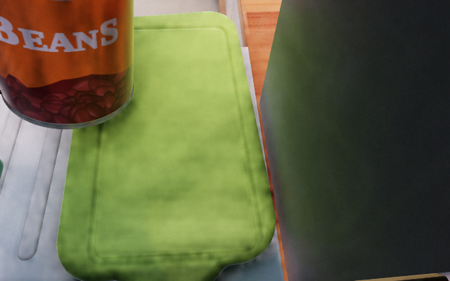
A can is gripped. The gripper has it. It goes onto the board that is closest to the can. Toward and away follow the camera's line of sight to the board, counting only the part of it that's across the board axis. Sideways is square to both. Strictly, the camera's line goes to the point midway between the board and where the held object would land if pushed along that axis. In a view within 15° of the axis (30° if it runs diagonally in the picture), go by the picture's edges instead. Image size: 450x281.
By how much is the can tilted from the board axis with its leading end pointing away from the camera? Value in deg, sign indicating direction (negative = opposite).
-3
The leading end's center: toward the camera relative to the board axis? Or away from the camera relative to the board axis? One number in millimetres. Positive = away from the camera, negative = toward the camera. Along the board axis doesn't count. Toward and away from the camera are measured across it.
+23.3
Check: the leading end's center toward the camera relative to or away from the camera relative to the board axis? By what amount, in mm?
Away, 23.3 mm
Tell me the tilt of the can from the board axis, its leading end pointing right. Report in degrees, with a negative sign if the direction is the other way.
-17
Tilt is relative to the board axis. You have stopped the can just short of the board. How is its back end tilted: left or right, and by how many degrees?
Right, 17°
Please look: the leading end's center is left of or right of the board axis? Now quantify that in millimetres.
Left, 26.6 mm
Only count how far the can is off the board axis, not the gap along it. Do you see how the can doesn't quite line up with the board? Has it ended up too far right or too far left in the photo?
It's ended up too far left.
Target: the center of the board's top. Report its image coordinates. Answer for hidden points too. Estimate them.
[166, 117]
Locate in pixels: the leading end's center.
[72, 85]
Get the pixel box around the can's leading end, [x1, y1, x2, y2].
[1, 50, 133, 130]
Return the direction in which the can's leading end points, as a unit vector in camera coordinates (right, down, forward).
[-0.25, 0.62, 0.75]
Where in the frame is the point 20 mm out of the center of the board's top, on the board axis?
[157, 86]
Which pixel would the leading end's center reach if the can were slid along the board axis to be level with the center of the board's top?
[83, 102]
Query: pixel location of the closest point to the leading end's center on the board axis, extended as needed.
[162, 102]
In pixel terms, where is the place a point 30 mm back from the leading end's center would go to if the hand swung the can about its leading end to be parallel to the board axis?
[27, 19]
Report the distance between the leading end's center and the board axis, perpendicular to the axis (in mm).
35.3 mm
